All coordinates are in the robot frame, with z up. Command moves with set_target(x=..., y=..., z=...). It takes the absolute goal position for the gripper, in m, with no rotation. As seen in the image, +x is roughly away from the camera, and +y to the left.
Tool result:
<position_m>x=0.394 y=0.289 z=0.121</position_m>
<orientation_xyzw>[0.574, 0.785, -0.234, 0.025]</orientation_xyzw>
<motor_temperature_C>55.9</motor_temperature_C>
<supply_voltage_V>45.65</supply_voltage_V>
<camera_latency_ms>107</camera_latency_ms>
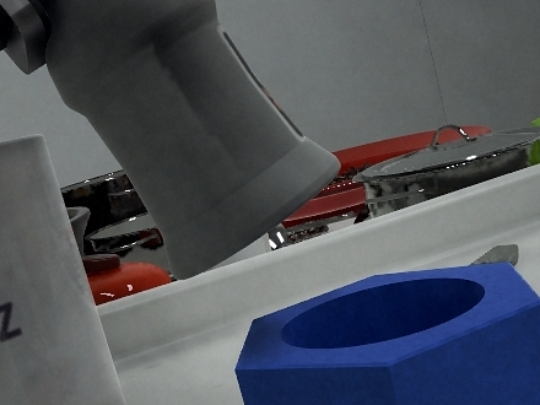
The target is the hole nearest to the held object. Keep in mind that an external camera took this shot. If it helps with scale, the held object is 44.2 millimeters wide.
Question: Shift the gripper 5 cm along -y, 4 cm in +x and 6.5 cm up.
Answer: set_target(x=0.434, y=0.239, z=0.186)
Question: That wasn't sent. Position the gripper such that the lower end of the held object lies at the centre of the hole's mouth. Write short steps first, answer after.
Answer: Now at x=0.394 y=0.289 z=0.121
Move by x=-0.006 y=-0.020 z=-0.025
x: 0.394 - 0.006 = 0.388
y: 0.289 - 0.020 = 0.269
z: 0.121 - 0.025 = 0.096
Final answer: set_target(x=0.388, y=0.269, z=0.096)
